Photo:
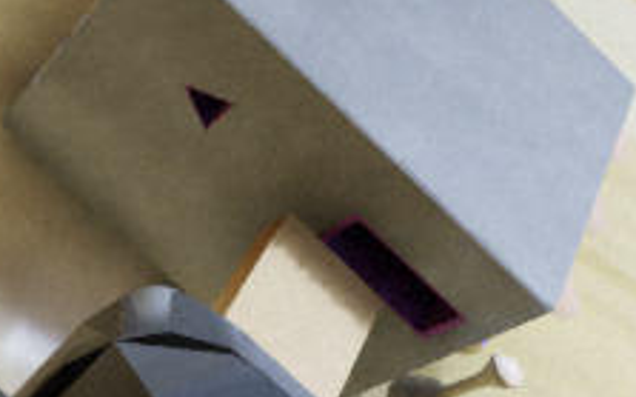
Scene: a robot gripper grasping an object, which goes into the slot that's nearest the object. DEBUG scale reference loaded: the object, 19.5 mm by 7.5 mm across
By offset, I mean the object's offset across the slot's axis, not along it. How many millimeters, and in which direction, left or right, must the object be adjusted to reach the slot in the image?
10 mm, right
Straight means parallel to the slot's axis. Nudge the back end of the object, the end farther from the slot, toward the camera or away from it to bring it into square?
Away from it
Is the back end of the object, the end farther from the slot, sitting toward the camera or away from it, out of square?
Toward the camera
